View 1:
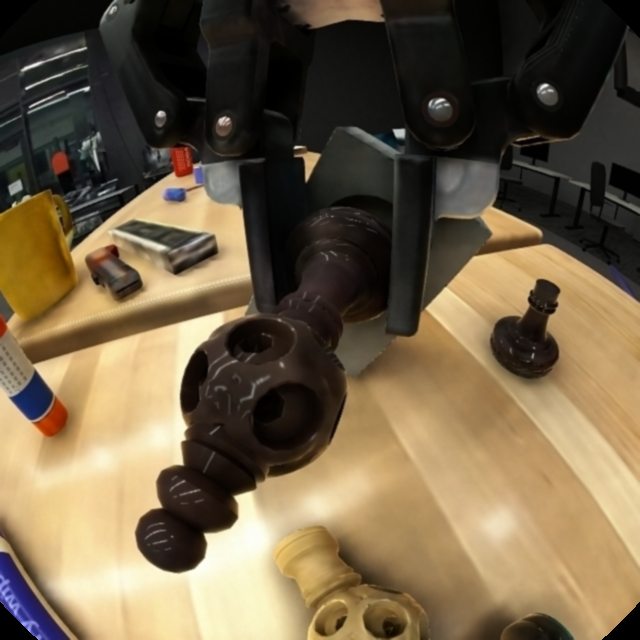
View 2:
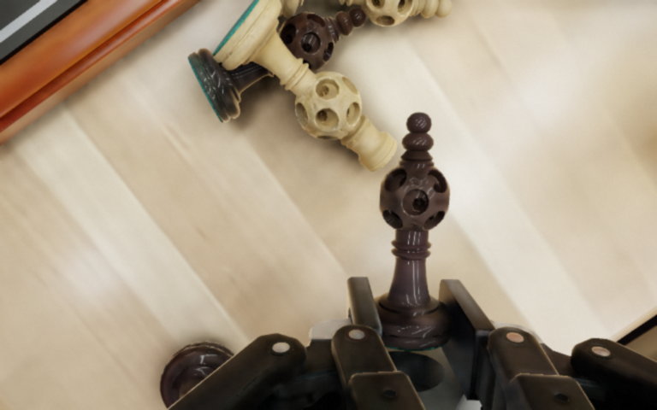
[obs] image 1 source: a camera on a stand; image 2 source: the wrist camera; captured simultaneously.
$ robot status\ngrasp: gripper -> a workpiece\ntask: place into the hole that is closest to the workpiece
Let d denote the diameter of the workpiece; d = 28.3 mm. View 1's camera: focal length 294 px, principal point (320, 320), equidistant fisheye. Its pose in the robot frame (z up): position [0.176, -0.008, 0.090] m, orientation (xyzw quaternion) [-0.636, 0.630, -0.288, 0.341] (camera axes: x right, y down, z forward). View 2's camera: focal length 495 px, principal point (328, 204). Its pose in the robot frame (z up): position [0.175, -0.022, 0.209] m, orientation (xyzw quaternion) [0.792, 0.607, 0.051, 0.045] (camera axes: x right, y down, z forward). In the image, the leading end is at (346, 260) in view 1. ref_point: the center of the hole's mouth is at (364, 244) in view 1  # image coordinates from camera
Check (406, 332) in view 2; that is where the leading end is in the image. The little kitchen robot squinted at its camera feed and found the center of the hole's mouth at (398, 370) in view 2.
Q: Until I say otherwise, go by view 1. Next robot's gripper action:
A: Swing the workpiece's tail end 3° right, pivoting on its leading end. Move the workpiece 2.9 mm right. Then push it straight in.
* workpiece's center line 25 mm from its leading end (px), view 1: (313, 317)
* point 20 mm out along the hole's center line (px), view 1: (353, 277)
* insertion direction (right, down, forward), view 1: [0.26, -0.60, 0.76]
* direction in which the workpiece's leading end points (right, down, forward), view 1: [0.31, -0.56, 0.77]
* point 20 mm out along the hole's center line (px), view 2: (397, 311)
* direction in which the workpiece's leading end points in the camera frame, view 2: [-0.01, 0.99, 0.17]
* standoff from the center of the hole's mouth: 13.2 mm
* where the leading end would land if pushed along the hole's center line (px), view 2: (407, 371)
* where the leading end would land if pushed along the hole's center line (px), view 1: (354, 241)
